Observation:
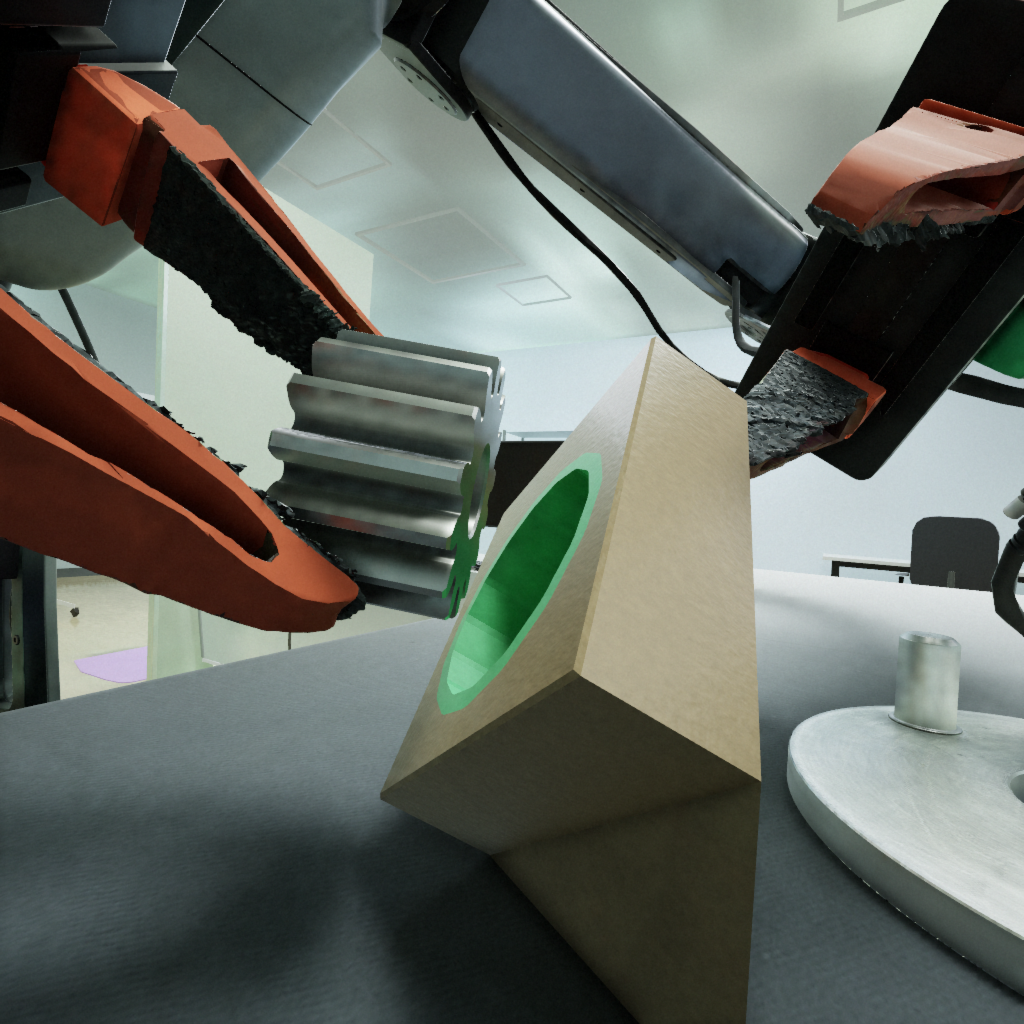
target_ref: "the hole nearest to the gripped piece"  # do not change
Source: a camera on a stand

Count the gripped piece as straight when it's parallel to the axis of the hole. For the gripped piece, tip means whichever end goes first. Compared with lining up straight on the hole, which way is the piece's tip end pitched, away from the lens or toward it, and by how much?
Toward the lens, 14°

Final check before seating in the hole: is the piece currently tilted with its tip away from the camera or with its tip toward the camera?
It is tilted with its tip 14° toward the camera.

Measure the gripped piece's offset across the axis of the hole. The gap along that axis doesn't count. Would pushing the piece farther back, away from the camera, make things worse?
No

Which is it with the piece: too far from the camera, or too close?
Too close to the camera, 4.8 mm.

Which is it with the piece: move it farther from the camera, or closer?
Move it farther from the camera, 4.8 mm.

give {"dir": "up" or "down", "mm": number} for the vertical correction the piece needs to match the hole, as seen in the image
{"dir": "down", "mm": 8.9}

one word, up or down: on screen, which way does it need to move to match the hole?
down

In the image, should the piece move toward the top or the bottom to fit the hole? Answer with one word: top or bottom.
bottom

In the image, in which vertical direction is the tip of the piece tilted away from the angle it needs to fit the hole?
Up

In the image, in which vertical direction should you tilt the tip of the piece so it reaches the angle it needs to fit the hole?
Down

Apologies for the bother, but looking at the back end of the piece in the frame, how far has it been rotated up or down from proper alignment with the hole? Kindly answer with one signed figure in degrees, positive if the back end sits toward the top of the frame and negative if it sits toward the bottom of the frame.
-20°
